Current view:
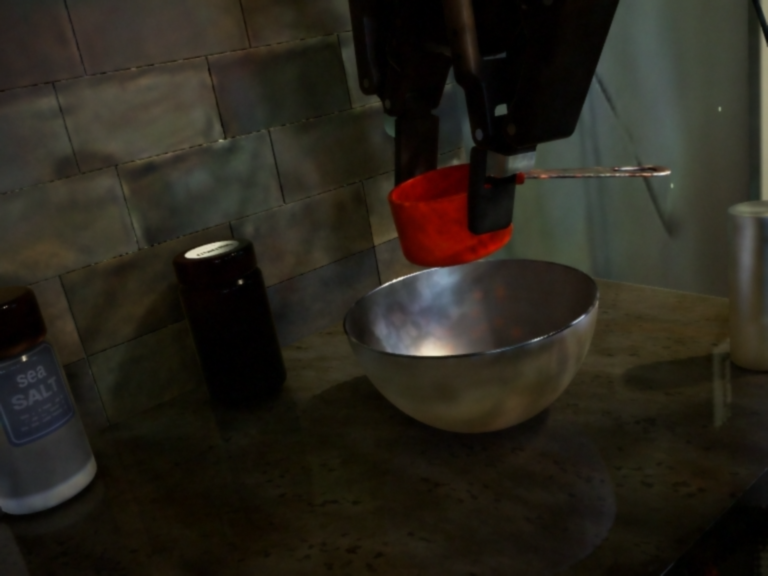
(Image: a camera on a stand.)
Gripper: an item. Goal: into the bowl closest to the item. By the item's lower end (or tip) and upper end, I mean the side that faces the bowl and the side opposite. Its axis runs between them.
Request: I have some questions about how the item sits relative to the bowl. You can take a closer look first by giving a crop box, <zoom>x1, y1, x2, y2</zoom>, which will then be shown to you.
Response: <zoom>270, 50, 730, 510</zoom>
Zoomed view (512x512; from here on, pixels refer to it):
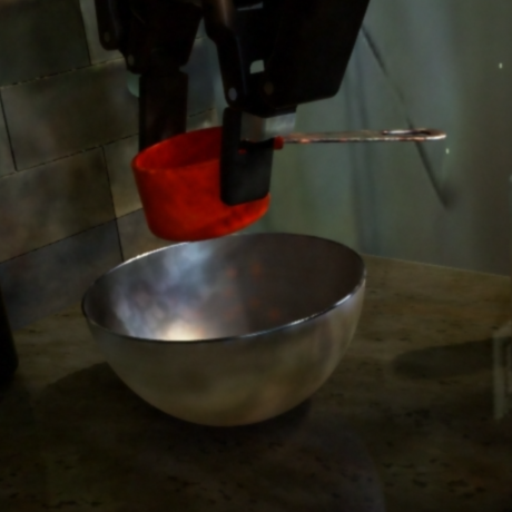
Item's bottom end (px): (210, 218)
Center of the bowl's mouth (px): (219, 278)
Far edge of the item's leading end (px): (206, 199)
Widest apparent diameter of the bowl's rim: 280 px
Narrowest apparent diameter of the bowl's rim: 100 px
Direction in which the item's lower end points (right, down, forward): [0.26, 0.89, 0.38]
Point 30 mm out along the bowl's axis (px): (209, 212)

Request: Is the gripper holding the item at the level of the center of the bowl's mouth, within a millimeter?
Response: No
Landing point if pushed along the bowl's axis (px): (219, 278)

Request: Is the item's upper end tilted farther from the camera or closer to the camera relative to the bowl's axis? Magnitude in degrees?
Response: Closer, 4°

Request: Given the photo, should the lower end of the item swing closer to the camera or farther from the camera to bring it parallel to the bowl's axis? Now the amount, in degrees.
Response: Closer, 4°

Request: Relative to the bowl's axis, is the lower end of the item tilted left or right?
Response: Right

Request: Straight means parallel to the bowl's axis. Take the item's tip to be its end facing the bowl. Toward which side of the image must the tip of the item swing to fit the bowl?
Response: Left
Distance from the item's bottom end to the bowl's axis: 0.03 cm
